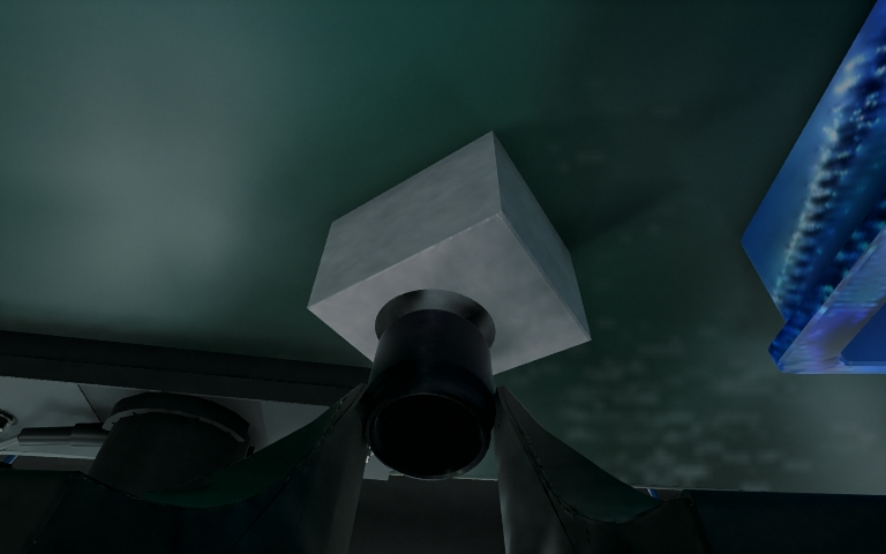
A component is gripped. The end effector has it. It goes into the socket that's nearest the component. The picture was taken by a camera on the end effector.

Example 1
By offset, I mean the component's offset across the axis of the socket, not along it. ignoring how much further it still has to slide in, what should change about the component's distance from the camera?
make it closer
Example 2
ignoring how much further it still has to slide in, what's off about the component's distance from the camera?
it's too far
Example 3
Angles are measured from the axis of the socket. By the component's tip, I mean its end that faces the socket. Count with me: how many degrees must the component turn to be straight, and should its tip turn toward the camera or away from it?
15.4 degrees, toward the camera.
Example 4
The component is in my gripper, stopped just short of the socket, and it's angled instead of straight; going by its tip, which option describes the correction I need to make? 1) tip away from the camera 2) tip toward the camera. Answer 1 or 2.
2
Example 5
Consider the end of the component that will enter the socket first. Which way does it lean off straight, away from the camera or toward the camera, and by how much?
Away from the camera, 15.4°
